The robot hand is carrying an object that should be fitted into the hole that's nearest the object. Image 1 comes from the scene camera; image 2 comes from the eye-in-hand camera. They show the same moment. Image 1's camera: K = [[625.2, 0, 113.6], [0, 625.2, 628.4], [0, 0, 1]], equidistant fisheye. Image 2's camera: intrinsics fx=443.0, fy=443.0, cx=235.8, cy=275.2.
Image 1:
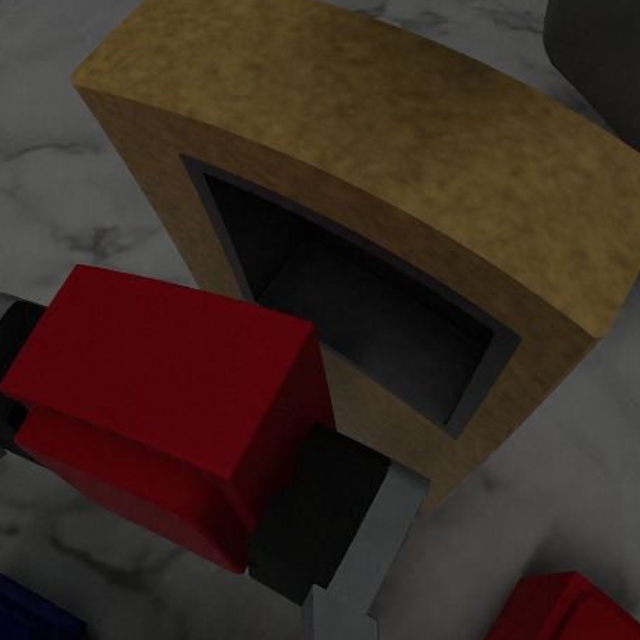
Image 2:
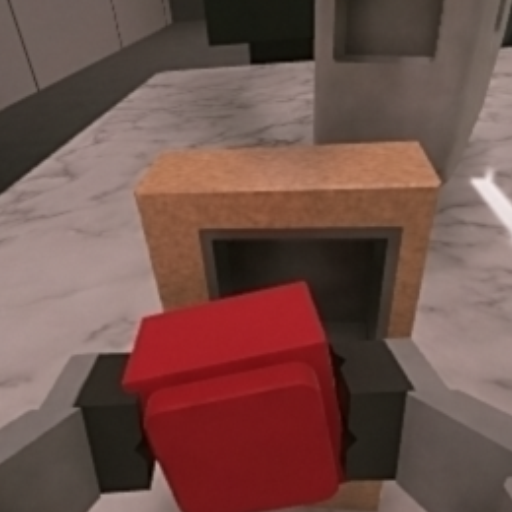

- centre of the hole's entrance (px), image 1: (346, 309)
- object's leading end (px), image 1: (221, 356)
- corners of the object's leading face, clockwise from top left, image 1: (75, 262), (315, 321), (341, 449), (162, 380)
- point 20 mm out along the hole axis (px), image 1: (254, 435)
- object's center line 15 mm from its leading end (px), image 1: (167, 451)
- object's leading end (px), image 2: (241, 364)
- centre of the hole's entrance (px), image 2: (297, 306)
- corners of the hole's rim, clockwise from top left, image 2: (211, 239), (388, 237), (372, 363), (228, 358)
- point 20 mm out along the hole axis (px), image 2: (295, 377)
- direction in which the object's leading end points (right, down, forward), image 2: [-0.03, -0.45, 0.89]
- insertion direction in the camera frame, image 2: [0.13, -0.59, 0.80]
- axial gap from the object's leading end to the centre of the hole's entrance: 13 mm
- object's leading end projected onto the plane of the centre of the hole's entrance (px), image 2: (248, 321)
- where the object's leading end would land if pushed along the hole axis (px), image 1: (276, 283)
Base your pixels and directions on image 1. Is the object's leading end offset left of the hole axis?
yes
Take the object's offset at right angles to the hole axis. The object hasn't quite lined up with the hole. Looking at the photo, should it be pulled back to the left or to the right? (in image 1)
It should be pulled back to the right.
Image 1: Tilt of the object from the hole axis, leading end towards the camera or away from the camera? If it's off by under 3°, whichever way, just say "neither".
away
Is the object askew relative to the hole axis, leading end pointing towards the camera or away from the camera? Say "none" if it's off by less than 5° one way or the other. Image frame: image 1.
away
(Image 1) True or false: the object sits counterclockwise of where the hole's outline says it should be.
True.
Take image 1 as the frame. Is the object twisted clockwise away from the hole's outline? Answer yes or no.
No
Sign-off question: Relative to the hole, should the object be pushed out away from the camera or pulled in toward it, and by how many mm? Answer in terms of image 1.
In toward the camera, 8 mm
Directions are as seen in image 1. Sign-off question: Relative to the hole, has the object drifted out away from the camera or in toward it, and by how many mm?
Out away from the camera, 8 mm
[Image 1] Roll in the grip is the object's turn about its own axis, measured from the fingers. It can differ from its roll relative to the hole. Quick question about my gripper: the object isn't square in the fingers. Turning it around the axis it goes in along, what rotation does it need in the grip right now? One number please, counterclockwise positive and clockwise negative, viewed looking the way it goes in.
-11°
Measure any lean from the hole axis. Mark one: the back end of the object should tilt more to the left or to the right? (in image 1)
left
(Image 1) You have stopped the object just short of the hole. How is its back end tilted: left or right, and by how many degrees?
Right, 7°
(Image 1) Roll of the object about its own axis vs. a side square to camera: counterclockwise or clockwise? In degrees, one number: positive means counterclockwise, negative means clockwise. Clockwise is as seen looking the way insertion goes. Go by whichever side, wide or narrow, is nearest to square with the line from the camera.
29
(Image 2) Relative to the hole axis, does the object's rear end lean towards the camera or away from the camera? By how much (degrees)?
10° towards
